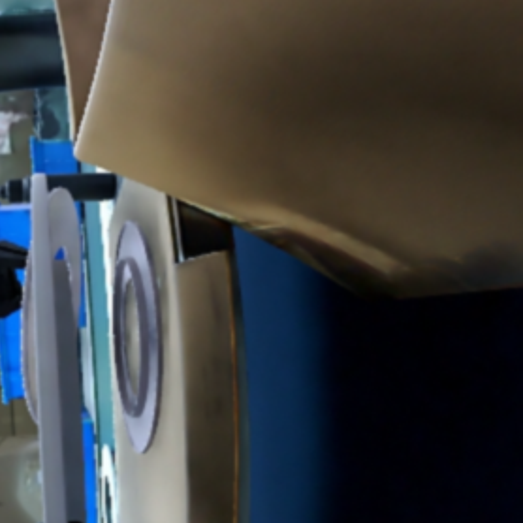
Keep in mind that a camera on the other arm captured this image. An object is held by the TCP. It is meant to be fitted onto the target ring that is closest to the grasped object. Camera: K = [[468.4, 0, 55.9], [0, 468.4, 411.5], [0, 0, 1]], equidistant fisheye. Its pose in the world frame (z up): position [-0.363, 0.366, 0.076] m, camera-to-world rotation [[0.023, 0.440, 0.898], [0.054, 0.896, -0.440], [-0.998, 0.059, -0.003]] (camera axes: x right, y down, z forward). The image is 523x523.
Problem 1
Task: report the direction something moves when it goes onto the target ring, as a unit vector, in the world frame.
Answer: [0.00, 0.00, -1.00]
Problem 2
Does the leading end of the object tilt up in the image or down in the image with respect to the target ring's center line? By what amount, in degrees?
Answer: Down, 8°
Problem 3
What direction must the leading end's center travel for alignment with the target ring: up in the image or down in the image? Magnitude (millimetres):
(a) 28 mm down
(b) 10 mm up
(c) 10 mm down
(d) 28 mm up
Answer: a
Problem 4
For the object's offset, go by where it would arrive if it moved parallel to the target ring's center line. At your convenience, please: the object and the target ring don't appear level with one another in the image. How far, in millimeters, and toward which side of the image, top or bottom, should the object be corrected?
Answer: Toward the bottom, 28 mm
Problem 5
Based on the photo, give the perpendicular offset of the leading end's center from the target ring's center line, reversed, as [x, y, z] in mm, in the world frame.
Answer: [20.7, 19.3, 0.0]
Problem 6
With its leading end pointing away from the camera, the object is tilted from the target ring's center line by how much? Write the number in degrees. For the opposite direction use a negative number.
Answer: -13
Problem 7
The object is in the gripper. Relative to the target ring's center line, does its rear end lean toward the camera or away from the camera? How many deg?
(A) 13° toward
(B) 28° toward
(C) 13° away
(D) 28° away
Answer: C
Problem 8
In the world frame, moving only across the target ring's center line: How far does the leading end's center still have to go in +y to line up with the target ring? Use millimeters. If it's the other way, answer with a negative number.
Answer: +19
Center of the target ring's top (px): (123, 337)
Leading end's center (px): (60, 307)
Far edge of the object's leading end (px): (79, 312)
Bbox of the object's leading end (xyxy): [27, 188, 81, 425]
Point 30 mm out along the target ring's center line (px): (88, 339)
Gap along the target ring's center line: 53 mm
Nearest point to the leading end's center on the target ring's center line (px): (62, 340)
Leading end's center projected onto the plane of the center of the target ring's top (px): (123, 304)
